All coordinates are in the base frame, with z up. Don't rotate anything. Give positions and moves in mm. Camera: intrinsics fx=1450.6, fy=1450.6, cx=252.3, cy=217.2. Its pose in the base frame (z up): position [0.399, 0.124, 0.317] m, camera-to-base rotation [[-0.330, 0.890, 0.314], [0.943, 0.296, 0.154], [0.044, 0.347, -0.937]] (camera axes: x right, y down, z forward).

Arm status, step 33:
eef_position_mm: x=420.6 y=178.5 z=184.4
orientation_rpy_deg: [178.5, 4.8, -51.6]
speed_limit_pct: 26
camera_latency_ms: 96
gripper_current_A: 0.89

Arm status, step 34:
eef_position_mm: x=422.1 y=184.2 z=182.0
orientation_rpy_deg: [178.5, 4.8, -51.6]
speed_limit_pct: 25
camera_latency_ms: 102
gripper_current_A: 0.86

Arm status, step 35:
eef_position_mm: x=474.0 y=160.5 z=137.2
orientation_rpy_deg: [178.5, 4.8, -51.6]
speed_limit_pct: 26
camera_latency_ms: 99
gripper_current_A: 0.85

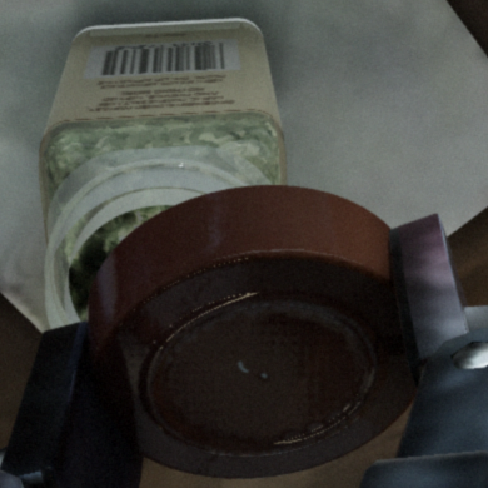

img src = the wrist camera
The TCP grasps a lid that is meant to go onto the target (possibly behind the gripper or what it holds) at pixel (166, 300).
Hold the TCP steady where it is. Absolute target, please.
x=474.0 y=160.5 z=137.2
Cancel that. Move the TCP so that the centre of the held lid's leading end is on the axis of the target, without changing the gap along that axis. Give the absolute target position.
x=488.4 y=152.7 z=137.2
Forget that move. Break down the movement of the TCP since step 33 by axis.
x=53.4 y=-18.0 z=-47.2
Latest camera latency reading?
99 ms
